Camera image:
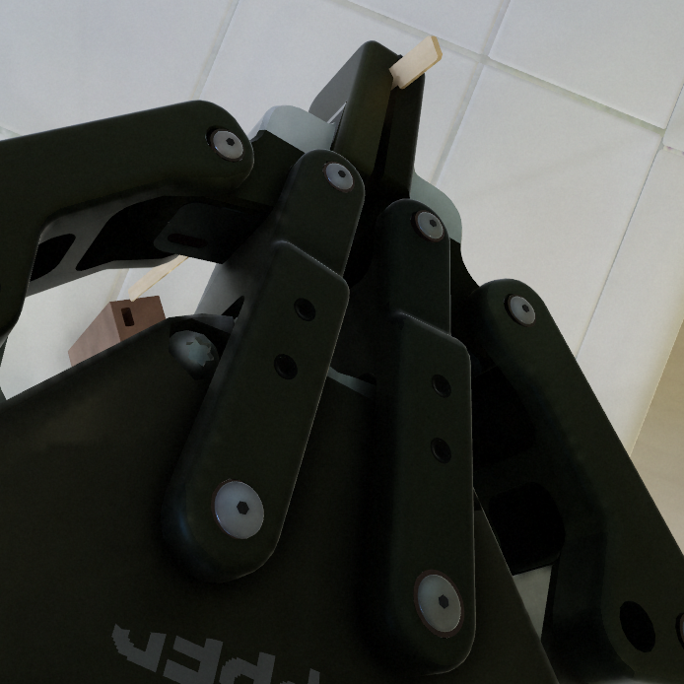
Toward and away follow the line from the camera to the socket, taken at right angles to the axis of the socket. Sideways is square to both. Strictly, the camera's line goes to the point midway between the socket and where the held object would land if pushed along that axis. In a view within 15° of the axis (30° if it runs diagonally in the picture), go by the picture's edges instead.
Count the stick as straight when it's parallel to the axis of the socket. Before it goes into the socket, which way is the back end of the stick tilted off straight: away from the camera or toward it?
The back end is tilted 9.9° toward the camera.
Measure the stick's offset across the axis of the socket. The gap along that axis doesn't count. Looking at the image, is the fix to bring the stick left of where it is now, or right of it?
The fix is to bring it right.
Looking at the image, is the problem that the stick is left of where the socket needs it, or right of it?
It's left of it.
